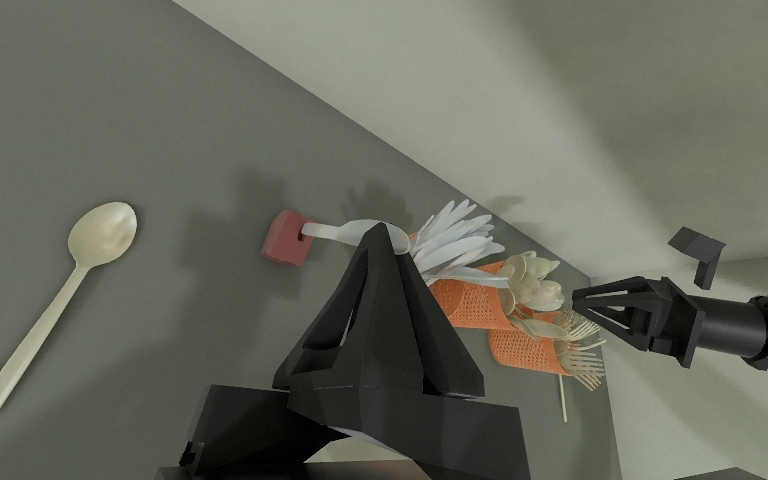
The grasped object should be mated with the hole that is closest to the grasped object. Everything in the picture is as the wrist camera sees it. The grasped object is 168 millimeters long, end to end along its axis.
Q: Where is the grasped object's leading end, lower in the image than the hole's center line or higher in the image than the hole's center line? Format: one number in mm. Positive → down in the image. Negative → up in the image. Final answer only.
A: -4.3
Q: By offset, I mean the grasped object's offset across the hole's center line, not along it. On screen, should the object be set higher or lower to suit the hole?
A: lower
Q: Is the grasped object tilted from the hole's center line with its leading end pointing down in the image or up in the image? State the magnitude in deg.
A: 1 degree down
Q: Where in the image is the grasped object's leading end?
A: (303, 228)
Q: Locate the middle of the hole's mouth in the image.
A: (302, 232)
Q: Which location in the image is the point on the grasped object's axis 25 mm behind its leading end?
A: (311, 229)
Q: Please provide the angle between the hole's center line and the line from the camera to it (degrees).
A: 15
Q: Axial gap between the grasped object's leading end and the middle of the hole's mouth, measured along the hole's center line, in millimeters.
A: Hard to tell from nearly end-on: probably 0 to 7 mm. A side view would settle it.
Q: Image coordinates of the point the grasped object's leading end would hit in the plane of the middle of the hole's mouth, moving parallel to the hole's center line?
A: (303, 228)
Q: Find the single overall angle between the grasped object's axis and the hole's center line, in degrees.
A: 1
